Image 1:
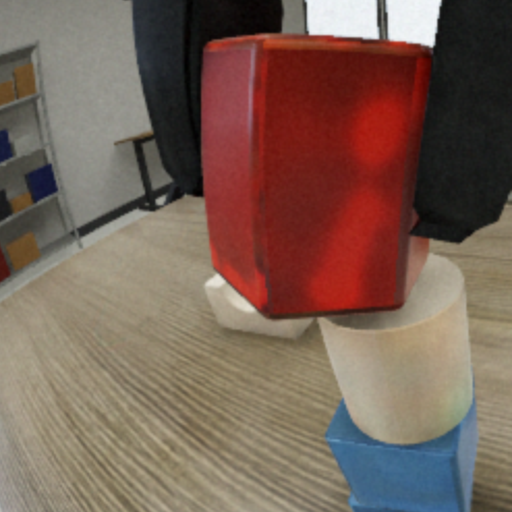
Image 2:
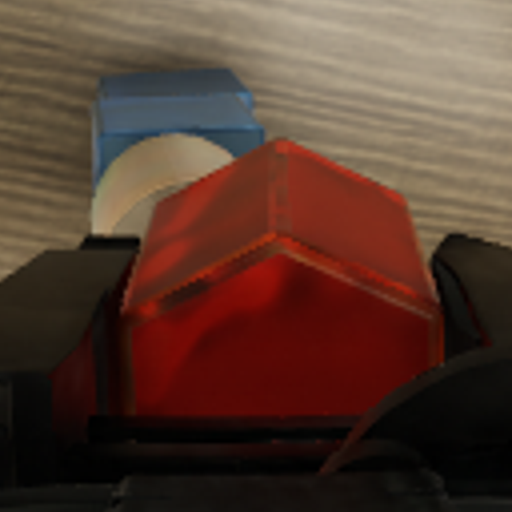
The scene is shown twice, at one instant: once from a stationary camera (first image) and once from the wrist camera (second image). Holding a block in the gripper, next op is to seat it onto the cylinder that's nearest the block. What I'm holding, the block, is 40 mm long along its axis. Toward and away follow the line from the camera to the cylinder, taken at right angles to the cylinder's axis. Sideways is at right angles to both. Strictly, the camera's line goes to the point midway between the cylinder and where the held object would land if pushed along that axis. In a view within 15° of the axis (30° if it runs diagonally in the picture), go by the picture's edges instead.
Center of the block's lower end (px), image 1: (322, 266)
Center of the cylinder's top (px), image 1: (387, 283)
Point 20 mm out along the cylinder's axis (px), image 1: (371, 179)
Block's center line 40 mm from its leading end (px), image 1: (332, 42)
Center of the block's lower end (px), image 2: (279, 265)
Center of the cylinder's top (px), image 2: (195, 272)
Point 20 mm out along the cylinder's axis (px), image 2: (214, 322)
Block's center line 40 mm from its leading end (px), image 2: (280, 397)
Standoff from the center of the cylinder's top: 4.3 mm
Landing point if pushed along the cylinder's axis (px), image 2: (274, 256)
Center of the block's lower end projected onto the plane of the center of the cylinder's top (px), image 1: (327, 286)
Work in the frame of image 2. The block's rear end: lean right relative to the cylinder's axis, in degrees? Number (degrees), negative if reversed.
-11
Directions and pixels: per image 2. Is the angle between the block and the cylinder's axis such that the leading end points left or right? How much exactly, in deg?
Right, 11°
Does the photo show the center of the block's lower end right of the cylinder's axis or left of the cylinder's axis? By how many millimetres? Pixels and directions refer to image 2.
Right, 11.7 mm
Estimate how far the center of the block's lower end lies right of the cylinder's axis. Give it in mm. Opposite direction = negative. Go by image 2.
11.7
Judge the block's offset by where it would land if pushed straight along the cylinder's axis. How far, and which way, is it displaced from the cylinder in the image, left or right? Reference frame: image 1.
11.4 mm left
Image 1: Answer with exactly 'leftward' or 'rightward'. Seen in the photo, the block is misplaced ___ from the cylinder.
leftward
